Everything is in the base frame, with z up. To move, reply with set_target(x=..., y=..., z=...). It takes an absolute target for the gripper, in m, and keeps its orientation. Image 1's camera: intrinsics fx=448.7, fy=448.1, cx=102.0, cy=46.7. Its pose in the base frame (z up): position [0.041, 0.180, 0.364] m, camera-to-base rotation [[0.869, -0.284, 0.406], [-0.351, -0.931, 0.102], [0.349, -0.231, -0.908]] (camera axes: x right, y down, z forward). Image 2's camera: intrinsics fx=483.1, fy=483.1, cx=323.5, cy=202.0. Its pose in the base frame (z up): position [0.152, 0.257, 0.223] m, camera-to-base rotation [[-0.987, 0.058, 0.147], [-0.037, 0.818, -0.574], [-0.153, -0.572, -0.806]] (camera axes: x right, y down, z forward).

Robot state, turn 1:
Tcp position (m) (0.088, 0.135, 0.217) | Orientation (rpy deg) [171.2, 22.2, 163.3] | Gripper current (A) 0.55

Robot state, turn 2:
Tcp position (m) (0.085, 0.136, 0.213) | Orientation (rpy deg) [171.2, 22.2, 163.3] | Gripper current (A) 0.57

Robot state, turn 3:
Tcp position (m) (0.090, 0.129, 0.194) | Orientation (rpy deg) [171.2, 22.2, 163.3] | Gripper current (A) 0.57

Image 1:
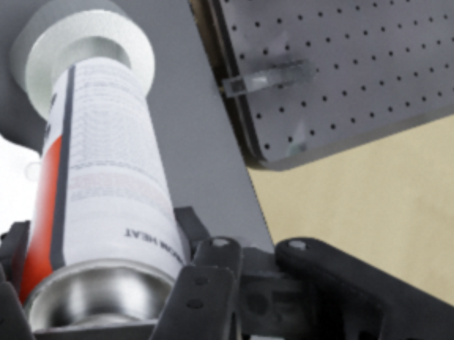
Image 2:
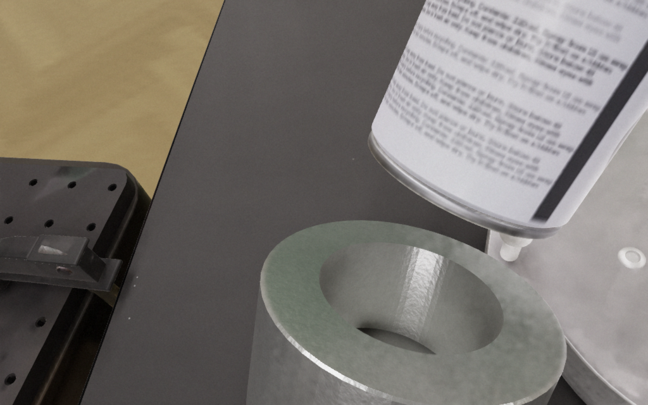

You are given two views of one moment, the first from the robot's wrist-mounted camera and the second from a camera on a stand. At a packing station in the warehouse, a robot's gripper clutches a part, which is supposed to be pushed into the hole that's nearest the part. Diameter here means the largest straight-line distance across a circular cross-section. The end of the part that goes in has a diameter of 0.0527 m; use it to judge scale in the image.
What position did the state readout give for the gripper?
(0.090, 0.129, 0.194)
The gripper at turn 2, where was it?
(0.085, 0.136, 0.213)
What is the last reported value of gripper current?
0.57 A
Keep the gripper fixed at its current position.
set_target(x=0.090, y=0.129, z=0.194)
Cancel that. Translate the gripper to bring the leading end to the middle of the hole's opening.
set_target(x=0.104, y=0.144, z=0.162)
